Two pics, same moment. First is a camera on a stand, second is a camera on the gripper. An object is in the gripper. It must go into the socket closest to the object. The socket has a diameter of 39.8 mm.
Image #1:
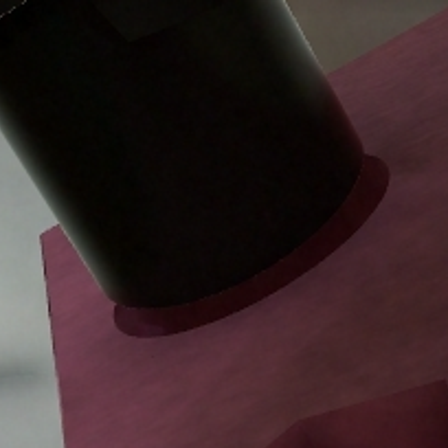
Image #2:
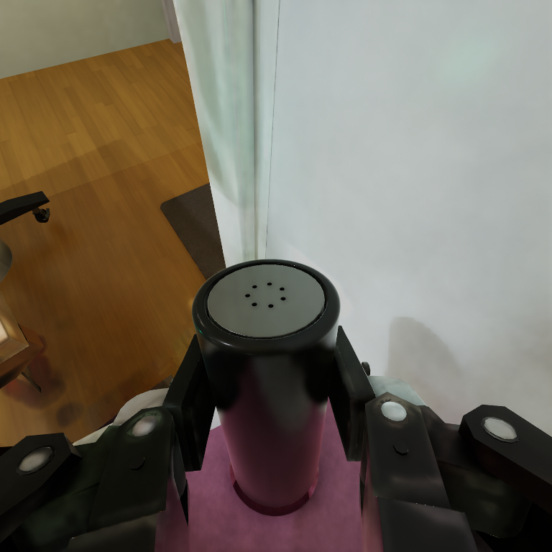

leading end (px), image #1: (230, 214)
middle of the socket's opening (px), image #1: (250, 244)
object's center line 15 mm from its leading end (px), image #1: (175, 120)
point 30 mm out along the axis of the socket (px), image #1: (134, 46)
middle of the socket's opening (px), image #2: (274, 462)
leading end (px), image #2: (275, 455)
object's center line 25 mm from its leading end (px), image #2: (273, 425)
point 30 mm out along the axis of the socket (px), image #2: (278, 421)
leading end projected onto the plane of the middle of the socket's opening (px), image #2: (274, 461)
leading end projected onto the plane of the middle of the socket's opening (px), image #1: (247, 243)

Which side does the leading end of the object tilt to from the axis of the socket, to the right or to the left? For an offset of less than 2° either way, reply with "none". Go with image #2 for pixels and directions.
right

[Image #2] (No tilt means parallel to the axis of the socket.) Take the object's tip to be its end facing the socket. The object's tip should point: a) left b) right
a

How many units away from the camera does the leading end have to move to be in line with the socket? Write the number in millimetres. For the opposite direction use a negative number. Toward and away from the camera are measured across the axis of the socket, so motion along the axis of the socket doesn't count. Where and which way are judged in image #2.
-1

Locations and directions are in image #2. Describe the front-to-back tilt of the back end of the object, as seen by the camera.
Leaning toward the camera

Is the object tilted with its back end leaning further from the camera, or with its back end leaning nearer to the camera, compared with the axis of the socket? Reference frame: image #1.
nearer
